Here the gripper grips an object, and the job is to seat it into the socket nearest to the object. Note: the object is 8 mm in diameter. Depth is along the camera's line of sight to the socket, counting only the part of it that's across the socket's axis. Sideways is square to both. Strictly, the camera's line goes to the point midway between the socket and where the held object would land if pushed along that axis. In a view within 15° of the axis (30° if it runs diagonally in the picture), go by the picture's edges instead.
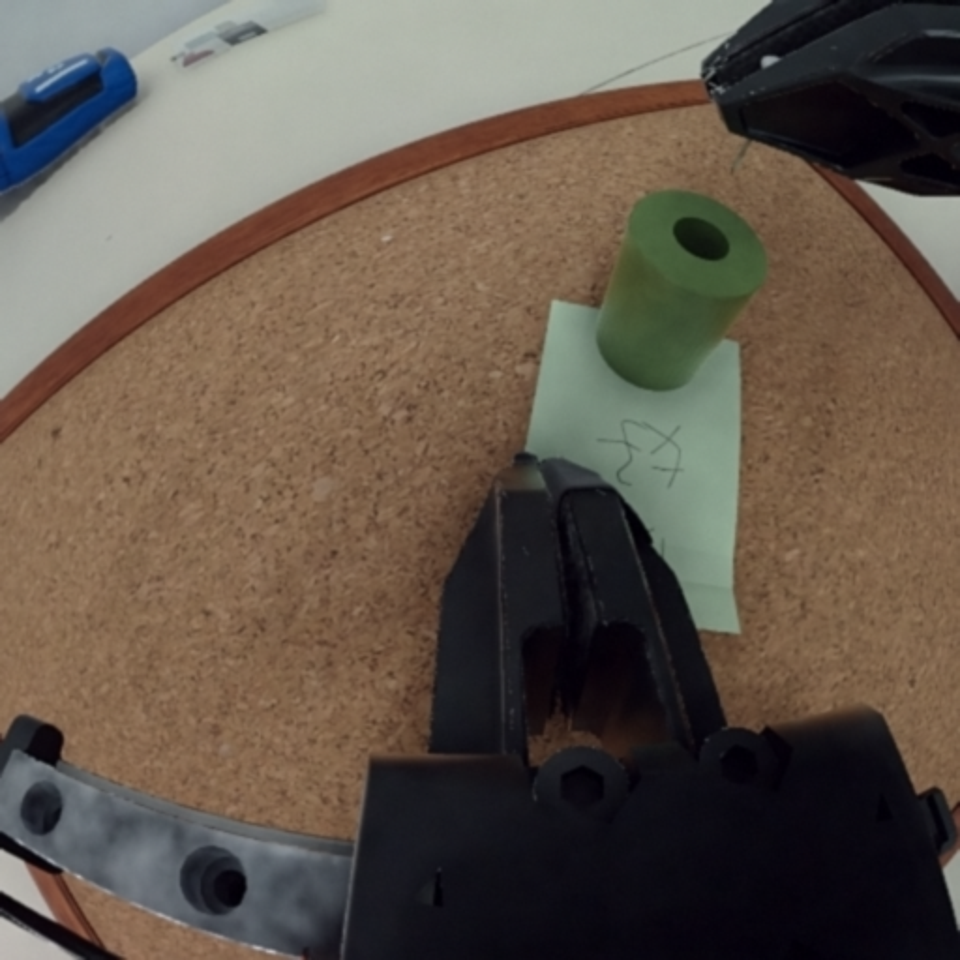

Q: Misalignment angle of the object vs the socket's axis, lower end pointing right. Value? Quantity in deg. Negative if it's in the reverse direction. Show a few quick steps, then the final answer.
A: Lower end at x=730, y=174
10 mm back along its center line: x=752, y=133
If it were straight, that would be at x=750, y=129
The difference has a component of 3.7 px right
At about 6.54 px/mm, that's 3.7 / 6.54 = 0.6 mm
Its top leans asin(0.6 / 10) = 3° that way, so its lower end points left
Answer: -3
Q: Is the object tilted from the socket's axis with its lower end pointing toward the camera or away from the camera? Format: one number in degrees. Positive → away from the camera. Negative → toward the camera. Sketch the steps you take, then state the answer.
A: If it were straight, the object would be seen about 59° from end-on
It's seen about 54° from end-on
Its top leans 59 - 54 = 5° toward the camera, so its lower end points away from the camera
Answer: 5
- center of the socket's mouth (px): x=701, y=238
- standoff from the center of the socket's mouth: 15.9 mm
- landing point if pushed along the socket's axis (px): x=702, y=235
